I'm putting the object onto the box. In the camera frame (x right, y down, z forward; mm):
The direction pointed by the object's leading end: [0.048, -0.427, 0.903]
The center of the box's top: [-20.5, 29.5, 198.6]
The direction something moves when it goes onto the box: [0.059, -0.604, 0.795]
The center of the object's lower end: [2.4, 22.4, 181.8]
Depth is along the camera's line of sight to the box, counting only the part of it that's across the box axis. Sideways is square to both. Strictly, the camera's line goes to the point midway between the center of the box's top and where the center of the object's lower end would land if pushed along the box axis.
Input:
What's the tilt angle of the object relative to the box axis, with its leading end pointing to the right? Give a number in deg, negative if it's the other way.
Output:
1
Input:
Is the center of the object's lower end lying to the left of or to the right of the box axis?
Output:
Right
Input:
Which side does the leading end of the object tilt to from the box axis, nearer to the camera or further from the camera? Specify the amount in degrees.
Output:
12 degrees further
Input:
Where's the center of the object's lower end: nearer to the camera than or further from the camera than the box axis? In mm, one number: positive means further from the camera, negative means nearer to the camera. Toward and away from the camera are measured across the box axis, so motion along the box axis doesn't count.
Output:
-18.6
